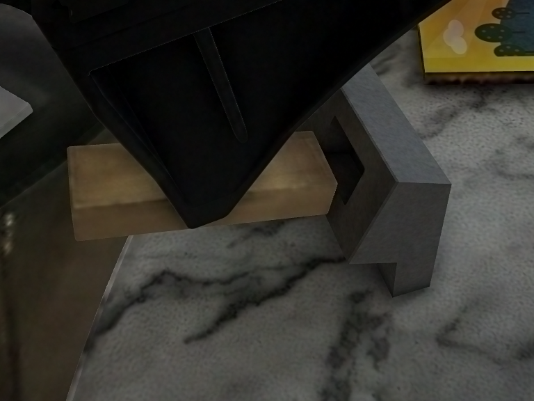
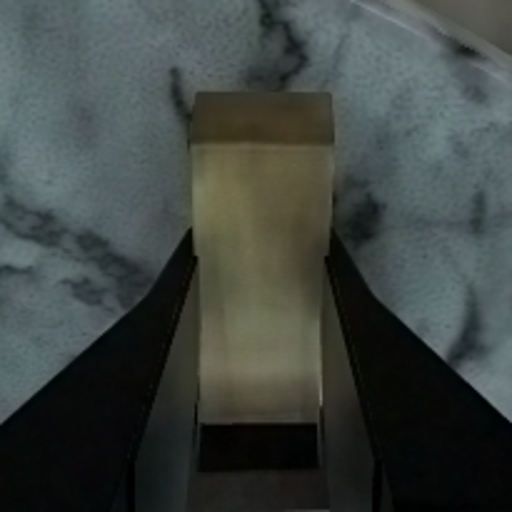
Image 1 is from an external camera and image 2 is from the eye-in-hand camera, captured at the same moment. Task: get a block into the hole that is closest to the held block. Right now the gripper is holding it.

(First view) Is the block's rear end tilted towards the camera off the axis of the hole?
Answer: no
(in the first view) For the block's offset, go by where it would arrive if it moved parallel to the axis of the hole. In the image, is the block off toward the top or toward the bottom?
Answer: Bottom
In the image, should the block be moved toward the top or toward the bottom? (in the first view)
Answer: Top
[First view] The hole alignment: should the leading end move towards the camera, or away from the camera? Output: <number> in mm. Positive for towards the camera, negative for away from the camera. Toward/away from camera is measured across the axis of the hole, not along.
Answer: 4.2
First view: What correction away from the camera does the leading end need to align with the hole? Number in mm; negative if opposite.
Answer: -4.2
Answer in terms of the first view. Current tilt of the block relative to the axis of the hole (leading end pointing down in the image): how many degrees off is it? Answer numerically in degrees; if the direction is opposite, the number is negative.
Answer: -7
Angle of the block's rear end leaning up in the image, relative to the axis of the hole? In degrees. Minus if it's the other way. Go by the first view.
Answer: -7
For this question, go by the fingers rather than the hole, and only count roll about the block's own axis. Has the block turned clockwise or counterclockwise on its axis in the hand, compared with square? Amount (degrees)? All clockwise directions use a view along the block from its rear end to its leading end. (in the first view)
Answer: clockwise, 1°
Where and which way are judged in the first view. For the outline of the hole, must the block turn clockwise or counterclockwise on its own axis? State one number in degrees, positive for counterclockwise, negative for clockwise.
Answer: 1
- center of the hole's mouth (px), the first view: [339, 159]
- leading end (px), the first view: [320, 171]
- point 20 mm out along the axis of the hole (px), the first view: [282, 156]
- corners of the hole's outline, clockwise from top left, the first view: [334, 114], [365, 169], [345, 206], [317, 151]
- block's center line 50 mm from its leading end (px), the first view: [162, 185]
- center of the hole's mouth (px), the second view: [258, 431]
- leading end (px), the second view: [261, 394]
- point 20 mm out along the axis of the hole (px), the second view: [258, 385]
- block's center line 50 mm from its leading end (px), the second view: [262, 222]
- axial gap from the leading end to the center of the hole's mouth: 4.2 mm
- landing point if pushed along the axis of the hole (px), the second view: [261, 404]
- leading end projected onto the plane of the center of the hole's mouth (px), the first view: [332, 172]
